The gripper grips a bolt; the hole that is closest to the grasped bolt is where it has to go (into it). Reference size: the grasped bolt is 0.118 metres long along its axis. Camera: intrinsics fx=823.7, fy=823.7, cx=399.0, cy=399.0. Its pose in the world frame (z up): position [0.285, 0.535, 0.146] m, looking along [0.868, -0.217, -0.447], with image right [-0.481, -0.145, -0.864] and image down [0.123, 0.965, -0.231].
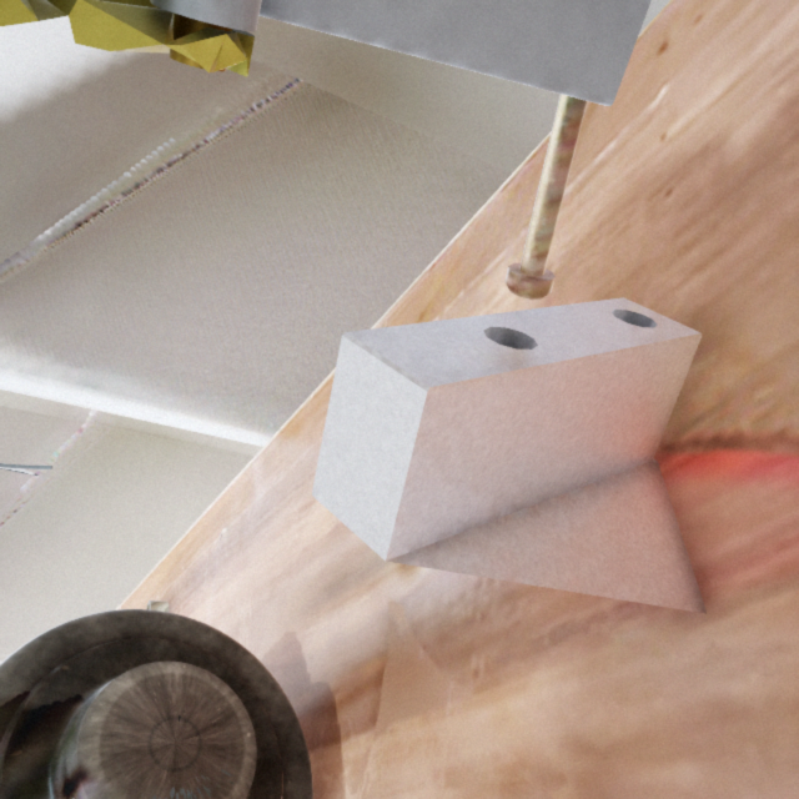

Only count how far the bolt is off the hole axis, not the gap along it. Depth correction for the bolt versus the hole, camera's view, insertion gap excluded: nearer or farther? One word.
nearer
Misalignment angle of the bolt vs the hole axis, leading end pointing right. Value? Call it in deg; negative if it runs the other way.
+2.4
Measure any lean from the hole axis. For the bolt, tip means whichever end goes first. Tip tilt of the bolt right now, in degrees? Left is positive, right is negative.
-2.4°
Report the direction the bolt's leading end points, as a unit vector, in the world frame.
[0.60, 0.75, -0.28]
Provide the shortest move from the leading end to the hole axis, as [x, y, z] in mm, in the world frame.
[-0.9, 1.0, 1.3]
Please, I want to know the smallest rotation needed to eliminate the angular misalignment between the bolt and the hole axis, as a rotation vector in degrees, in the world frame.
[3, -2, 2]
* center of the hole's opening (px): x=510, y=337
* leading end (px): x=526, y=291
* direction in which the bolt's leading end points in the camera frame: [-0.15, 0.86, 0.48]
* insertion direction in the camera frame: [-0.20, 0.88, 0.43]
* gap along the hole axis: 0.88 cm
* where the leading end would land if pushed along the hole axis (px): x=514, y=335
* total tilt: 4.4 degrees
